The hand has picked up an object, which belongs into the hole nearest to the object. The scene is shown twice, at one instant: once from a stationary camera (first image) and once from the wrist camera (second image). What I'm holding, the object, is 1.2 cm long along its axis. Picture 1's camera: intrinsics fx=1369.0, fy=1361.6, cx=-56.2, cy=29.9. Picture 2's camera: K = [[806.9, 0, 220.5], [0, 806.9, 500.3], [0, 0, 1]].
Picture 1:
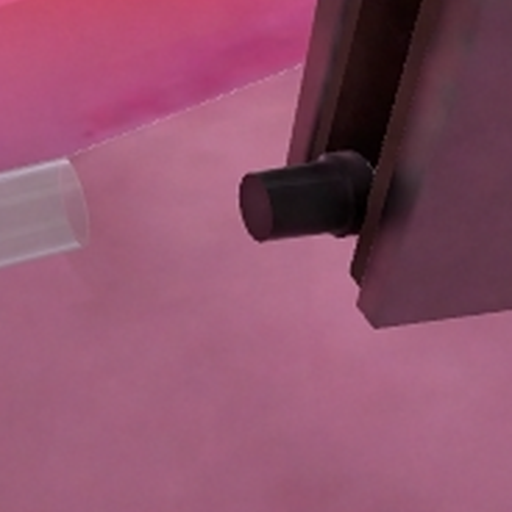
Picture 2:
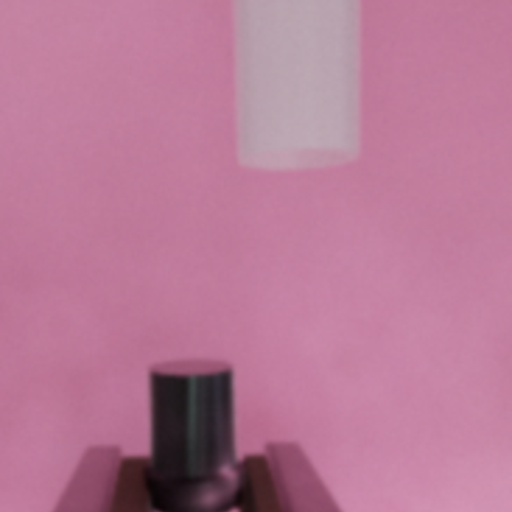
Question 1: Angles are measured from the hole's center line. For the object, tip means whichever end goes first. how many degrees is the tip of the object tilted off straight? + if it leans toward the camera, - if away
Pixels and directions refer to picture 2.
+6°
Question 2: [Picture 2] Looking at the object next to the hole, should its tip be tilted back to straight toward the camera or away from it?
Its tip should be tilted back away from the camera.
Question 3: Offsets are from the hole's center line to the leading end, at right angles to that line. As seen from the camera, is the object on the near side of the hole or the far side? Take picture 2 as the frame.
near
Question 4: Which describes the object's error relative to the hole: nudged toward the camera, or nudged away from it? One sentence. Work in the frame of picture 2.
It's nudged toward the camera.
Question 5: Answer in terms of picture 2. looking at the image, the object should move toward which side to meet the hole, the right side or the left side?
the right side
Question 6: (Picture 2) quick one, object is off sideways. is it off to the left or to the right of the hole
to the left
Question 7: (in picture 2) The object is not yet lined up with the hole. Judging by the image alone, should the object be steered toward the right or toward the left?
Toward the right
